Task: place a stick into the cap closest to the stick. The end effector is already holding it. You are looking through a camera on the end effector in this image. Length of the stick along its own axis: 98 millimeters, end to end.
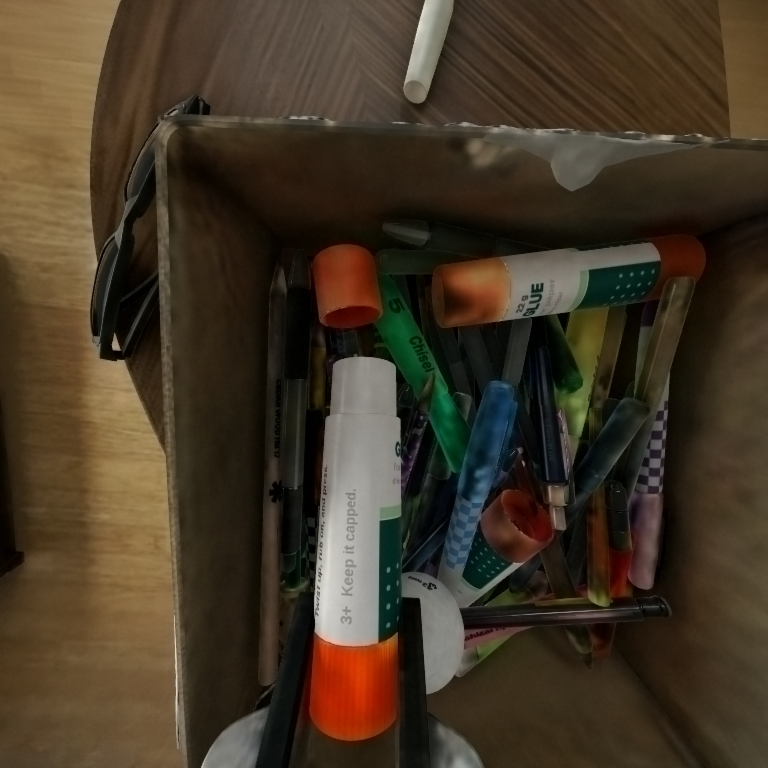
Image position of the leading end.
(364, 368)
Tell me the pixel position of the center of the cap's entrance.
(351, 317)
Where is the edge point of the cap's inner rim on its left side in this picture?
(322, 321)
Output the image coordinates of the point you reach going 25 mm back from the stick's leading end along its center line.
(362, 435)
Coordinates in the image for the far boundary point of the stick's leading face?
(365, 377)
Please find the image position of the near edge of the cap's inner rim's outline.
(349, 306)
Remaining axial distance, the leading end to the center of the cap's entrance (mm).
23 mm
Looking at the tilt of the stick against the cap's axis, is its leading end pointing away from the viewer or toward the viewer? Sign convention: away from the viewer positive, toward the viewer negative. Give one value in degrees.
+9
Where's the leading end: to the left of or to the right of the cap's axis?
Right
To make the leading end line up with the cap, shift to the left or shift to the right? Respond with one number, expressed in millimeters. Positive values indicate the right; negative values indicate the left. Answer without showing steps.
-2
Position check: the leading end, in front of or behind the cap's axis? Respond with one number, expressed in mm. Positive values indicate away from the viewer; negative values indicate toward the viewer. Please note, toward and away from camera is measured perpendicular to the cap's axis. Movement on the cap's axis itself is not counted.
-10
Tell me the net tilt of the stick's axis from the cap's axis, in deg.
14°
